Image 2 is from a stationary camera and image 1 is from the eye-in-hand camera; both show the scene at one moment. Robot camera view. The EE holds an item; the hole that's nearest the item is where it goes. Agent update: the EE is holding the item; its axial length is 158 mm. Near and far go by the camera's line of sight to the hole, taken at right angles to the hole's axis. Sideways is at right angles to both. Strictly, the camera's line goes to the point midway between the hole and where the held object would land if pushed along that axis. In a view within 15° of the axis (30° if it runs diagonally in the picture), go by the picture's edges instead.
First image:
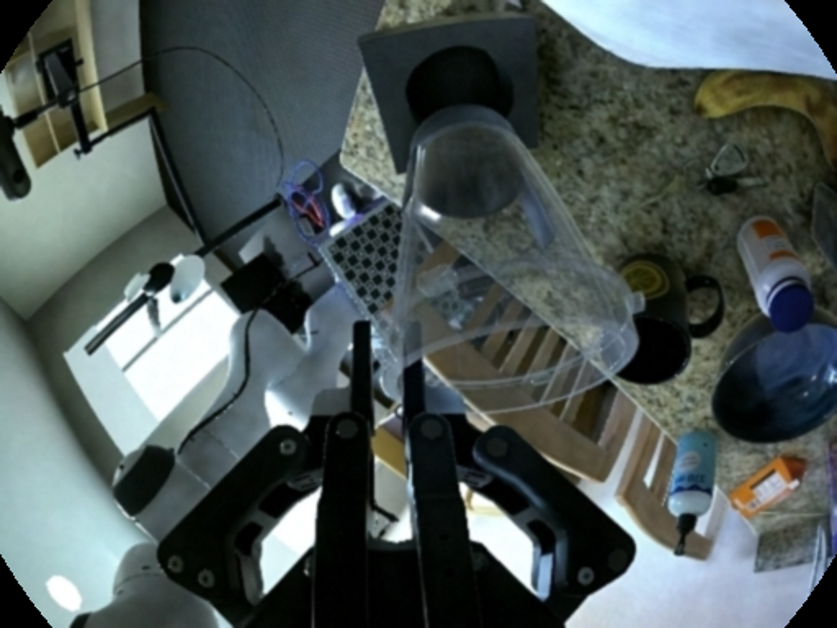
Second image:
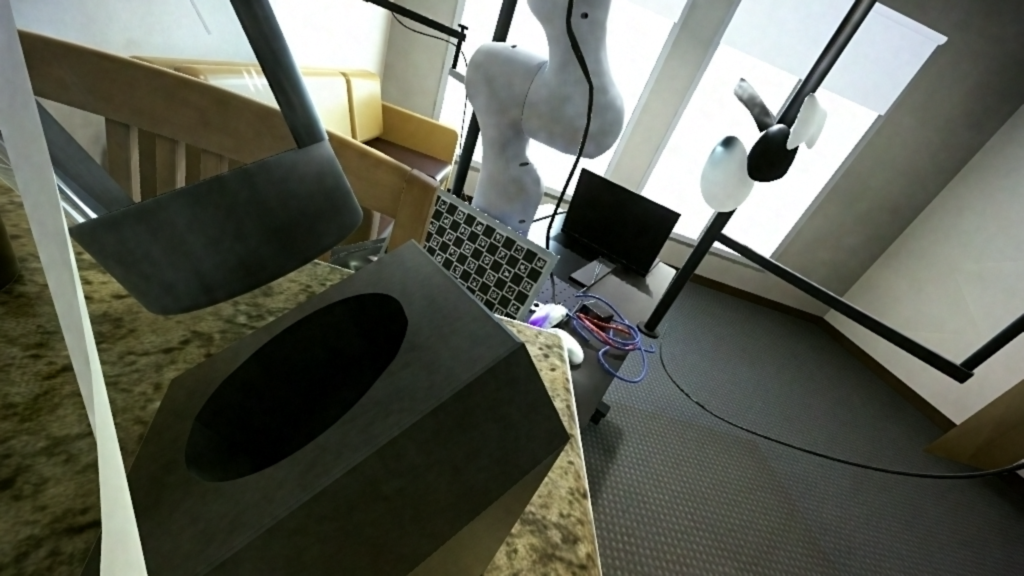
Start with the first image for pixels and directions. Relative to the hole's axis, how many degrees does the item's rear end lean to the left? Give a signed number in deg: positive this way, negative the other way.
6
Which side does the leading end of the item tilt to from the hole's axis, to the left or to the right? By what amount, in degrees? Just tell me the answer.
right, 6°
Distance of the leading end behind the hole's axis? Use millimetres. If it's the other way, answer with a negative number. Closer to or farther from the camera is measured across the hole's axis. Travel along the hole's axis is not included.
24
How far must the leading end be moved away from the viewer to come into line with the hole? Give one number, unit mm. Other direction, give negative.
-24
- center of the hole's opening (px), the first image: (461, 96)
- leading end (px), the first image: (464, 150)
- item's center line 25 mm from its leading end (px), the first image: (469, 171)
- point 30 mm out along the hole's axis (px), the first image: (472, 110)
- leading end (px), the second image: (269, 257)
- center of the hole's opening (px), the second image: (302, 366)
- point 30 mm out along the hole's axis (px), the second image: (235, 301)
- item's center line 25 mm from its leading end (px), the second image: (223, 191)
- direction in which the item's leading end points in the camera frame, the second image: [0.28, 0.83, 0.49]
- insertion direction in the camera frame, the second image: [0.35, 0.76, 0.55]
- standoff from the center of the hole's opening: 30 mm
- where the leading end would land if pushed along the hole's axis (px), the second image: (321, 316)
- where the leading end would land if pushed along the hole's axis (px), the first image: (455, 132)
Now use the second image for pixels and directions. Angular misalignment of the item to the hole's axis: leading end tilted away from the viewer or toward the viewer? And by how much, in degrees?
toward, 1°
